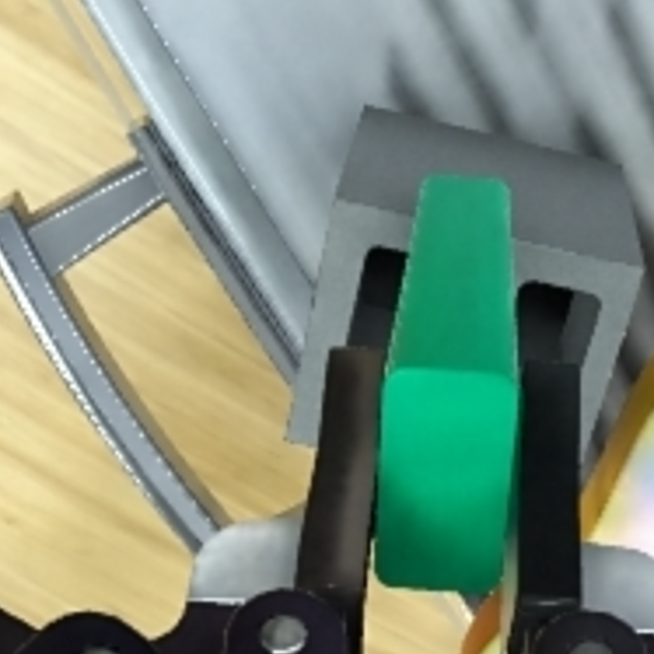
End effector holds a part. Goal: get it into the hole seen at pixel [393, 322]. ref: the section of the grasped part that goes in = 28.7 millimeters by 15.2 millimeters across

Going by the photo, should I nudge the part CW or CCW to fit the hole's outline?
Nudge it 9.4° CW.
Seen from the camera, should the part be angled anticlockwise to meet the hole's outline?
No
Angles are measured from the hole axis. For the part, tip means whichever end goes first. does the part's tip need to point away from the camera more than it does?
no
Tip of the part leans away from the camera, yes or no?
Yes
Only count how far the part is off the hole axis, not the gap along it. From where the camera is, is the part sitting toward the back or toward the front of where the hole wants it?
front
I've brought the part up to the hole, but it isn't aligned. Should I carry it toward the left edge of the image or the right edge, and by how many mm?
The left edge, 10.5 mm
